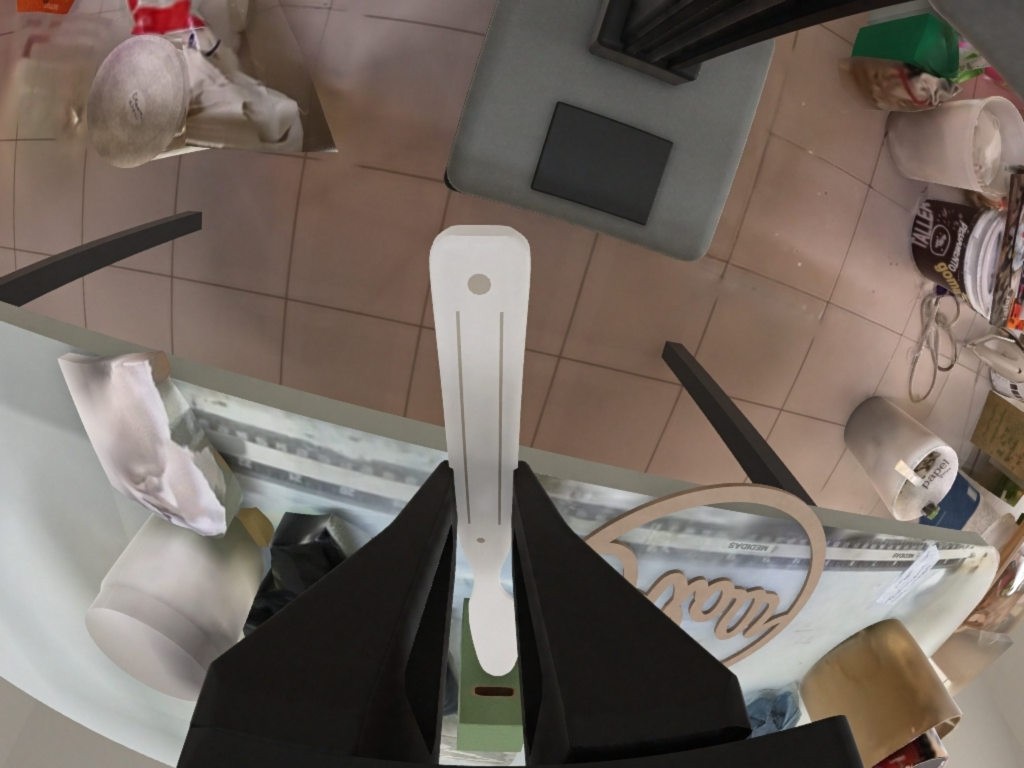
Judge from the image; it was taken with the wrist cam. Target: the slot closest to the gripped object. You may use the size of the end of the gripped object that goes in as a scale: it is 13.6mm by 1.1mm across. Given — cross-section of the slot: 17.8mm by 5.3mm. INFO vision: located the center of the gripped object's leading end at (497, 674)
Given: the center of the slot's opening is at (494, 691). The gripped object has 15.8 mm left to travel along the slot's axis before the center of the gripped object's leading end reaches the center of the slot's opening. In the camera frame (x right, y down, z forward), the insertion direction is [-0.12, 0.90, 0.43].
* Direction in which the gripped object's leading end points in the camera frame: [-0.02, 0.78, 0.62]
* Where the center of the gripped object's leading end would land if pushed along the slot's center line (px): (494, 691)
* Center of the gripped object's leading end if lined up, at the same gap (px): (497, 674)
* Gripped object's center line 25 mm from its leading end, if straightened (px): (503, 643)
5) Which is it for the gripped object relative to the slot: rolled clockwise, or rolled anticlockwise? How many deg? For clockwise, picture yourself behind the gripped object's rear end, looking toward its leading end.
1.7 deg clockwise
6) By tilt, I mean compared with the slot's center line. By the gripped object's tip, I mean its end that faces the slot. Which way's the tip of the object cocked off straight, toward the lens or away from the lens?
Away
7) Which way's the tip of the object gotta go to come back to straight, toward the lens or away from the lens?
Toward
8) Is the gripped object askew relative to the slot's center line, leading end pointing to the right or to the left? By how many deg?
3.5 deg right
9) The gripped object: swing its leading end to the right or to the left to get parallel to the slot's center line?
Left
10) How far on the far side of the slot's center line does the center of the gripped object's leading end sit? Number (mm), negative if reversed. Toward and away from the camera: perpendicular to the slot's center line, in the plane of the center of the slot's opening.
0.0
